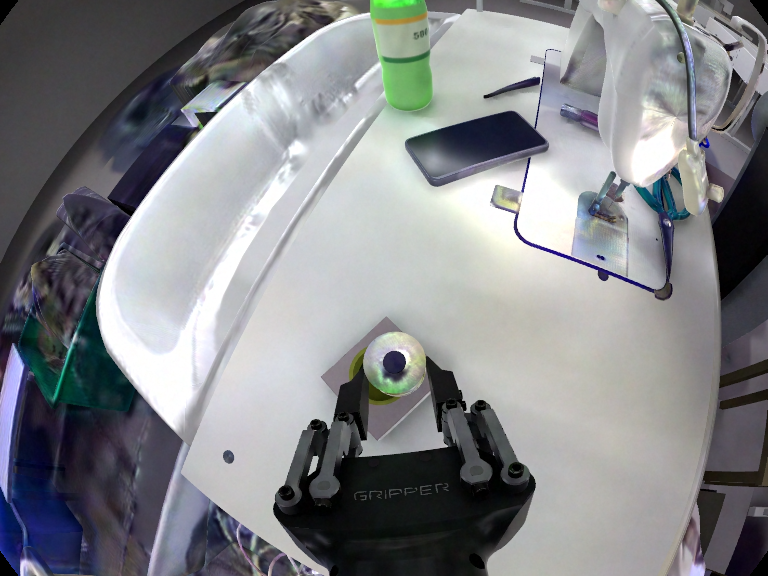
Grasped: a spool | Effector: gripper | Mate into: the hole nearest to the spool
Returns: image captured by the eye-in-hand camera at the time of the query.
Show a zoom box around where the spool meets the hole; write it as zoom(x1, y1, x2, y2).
zoom(320, 270, 490, 440)
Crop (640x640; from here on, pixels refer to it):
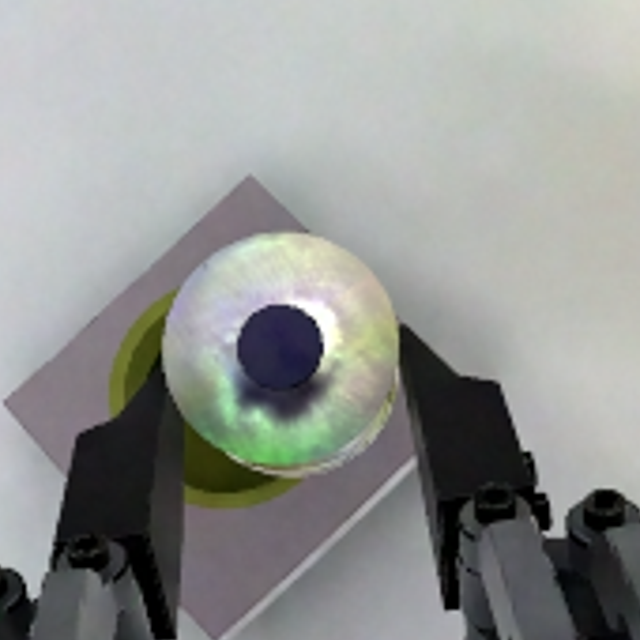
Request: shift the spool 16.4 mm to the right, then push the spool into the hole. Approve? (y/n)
No. That move goes the wrong way. Move the spool 16.4 mm to the left. Then slide it straight in.
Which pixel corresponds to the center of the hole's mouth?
(225, 390)
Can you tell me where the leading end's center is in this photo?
(294, 373)
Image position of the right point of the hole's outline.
(329, 388)
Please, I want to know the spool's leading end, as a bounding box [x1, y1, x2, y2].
[191, 273, 398, 476]
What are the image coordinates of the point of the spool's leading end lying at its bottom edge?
(295, 477)
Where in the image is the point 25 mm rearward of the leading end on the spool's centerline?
(281, 350)
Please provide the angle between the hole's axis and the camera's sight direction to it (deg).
13 degrees
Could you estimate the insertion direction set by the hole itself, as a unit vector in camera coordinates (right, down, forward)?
[0.14, 0.41, 0.90]
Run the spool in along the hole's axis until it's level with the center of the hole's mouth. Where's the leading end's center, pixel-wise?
(306, 394)
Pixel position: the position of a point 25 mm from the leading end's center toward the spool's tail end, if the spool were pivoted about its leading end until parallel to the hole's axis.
(278, 347)
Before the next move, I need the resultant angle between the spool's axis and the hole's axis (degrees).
2 degrees
